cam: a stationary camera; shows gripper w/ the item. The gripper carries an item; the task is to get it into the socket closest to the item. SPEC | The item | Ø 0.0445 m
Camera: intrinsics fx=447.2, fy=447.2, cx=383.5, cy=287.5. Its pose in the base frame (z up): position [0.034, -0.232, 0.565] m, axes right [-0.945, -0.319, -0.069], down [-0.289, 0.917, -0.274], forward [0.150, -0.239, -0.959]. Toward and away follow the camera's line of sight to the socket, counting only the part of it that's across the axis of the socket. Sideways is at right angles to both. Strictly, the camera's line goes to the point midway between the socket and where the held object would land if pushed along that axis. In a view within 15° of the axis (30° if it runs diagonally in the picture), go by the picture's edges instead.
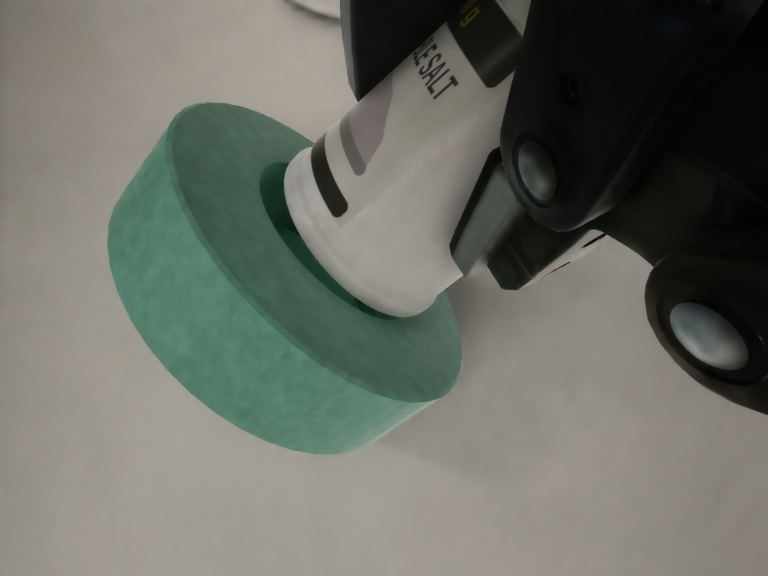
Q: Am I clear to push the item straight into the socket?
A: Not yet. Swing the item's back end 4° up in the image and 5° away from the camera, pivoting on its leading end. Shift the item 2.1 mm up in the image and 2.4 mm toward the camera. Then guide it straight in.
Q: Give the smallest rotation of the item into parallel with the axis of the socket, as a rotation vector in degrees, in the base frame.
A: [4, 0, 5]
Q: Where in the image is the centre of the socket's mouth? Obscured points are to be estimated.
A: (345, 238)
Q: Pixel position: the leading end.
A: (361, 235)
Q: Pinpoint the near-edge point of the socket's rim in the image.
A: (308, 271)
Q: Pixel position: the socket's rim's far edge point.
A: (369, 216)
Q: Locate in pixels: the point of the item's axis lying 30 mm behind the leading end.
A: (466, 149)
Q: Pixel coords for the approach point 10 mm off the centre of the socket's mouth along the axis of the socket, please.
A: (375, 208)
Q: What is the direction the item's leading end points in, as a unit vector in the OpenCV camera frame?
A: [-0.72, 0.51, 0.48]
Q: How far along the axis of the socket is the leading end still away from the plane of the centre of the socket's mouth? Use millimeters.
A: 2.4 mm
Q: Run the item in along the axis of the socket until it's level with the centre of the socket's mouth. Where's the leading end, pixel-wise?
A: (354, 241)
